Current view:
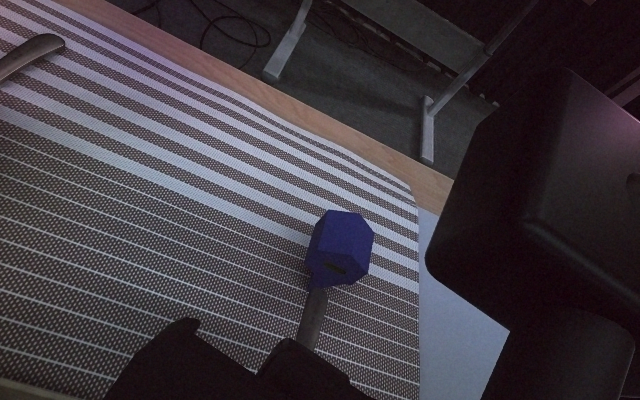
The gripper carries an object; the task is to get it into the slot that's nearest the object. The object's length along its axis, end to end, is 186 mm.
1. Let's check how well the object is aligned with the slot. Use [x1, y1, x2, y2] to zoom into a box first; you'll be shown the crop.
[260, 240, 400, 380]
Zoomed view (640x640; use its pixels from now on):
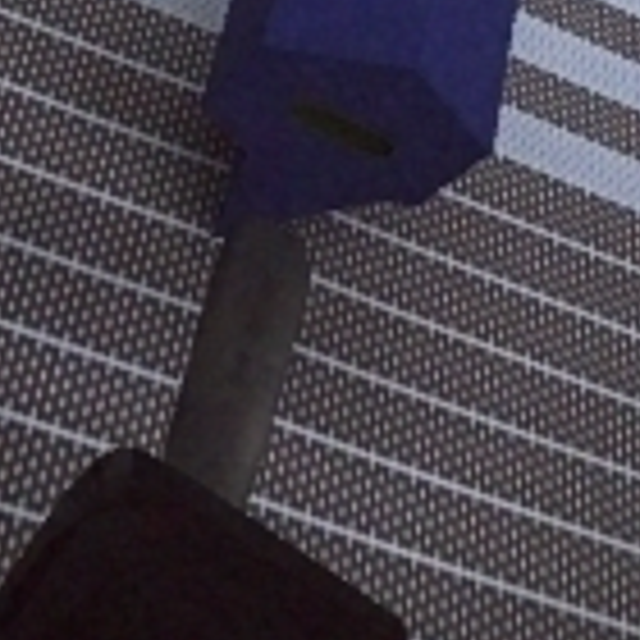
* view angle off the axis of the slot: 59 deg
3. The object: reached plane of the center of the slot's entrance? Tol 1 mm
no
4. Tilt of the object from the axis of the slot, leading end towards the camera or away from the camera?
away
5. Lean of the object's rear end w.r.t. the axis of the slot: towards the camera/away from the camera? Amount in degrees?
29 deg towards
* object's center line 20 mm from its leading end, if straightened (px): (243, 363)
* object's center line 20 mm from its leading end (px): (251, 313)
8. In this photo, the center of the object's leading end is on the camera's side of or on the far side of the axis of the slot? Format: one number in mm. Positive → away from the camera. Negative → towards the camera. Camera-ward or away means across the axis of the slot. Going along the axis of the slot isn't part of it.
0
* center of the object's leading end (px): (277, 228)
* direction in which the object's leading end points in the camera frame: [0.16, -0.31, 0.94]
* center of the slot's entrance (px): (343, 130)
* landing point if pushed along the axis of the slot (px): (304, 120)
